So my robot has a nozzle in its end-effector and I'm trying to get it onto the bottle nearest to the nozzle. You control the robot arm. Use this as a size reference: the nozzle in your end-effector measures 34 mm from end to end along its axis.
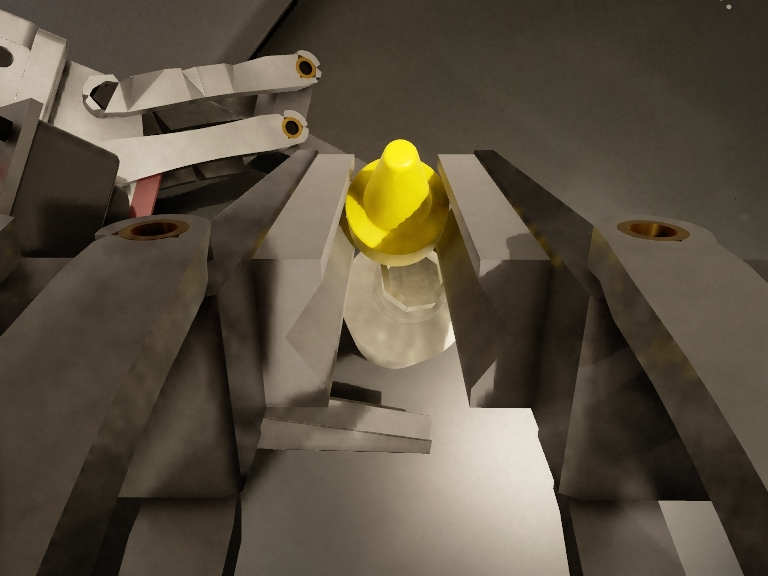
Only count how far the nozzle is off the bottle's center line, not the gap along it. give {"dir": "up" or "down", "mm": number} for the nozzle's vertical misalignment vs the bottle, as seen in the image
{"dir": "up", "mm": 10.4}
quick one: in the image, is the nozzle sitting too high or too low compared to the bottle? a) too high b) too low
a
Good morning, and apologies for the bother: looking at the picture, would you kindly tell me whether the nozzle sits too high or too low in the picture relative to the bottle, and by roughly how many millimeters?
Too high, by 10.4 mm
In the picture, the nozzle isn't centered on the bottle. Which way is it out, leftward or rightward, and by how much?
Leftward, 4.2 mm
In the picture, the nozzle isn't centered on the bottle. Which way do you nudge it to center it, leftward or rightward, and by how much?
Rightward, 4.2 mm
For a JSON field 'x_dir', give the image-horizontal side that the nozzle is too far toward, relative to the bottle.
left
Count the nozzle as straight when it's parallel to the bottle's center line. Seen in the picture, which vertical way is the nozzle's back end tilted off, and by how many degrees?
Up, 2°
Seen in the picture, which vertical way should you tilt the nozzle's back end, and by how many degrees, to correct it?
Down, 2°
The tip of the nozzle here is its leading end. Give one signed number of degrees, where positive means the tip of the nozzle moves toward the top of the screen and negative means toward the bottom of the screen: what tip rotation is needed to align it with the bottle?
2
